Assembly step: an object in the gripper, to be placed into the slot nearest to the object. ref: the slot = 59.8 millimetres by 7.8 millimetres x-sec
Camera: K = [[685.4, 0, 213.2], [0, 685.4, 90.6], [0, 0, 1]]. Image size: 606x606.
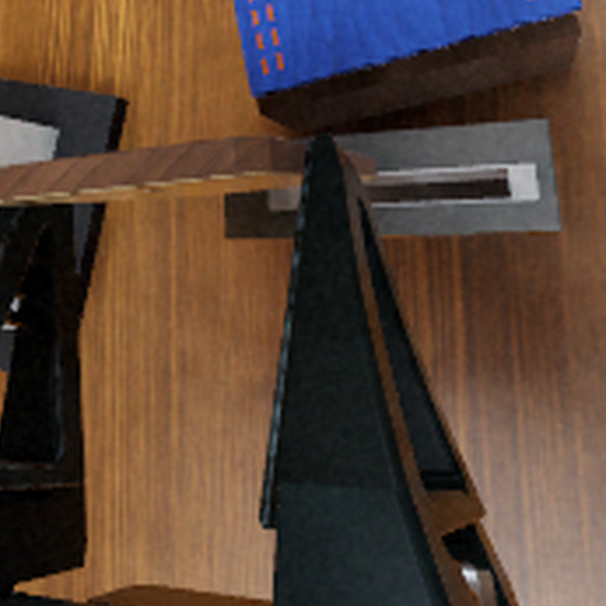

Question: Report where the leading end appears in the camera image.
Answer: [278, 178]
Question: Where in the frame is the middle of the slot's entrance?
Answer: [392, 188]
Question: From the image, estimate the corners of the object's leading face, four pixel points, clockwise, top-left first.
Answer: [195, 176], [367, 157], [370, 179], [196, 196]
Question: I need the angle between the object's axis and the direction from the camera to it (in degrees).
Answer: 17°
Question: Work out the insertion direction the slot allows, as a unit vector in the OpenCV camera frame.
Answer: [0.40, 0.19, 0.90]
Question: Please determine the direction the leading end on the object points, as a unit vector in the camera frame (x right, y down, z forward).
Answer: [0.38, 0.12, 0.92]
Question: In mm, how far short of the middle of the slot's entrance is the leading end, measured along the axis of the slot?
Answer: Can't tell exactly from nearly end-on: roughly 0 to 5 mm. A look from the side would help.
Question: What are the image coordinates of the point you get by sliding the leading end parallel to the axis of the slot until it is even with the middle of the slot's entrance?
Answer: [280, 178]
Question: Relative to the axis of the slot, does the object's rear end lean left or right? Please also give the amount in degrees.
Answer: Right, 1°
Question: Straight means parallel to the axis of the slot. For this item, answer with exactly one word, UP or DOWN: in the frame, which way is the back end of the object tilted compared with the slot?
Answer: DOWN
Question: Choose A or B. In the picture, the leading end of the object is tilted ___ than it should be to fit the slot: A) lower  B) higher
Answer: B
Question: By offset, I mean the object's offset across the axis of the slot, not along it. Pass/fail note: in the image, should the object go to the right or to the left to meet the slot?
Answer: To the right
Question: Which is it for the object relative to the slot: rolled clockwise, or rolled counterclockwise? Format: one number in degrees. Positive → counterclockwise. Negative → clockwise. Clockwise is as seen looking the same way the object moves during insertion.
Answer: 2
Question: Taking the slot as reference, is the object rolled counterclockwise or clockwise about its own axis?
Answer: Counterclockwise
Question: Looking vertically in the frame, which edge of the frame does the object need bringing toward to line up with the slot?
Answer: The bottom edge
